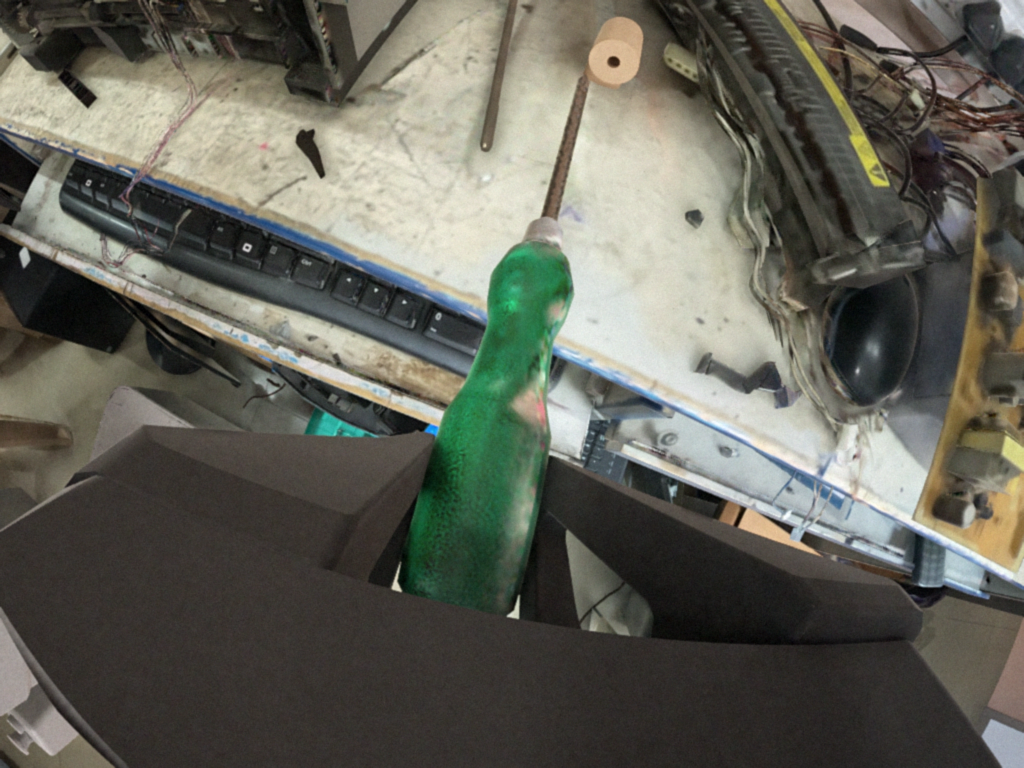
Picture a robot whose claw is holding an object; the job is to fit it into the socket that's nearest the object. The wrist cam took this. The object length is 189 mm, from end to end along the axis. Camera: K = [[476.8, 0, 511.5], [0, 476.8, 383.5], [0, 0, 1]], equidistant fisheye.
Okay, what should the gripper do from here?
Tilt the object's back end 4 degrees to the left and 5 degrees nearer to the camera, pivoting on its leading end. Shift the object 9 mm to the right and 3 mm nearer to the camera. Then push it straight in.
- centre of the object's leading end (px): [585, 75]
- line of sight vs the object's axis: 28 degrees
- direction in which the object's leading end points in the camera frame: [0.21, -0.89, 0.41]
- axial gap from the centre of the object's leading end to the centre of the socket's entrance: 20 mm
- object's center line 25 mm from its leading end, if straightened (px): [575, 98]
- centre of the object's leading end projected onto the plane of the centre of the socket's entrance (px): [591, 61]
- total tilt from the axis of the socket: 7 degrees
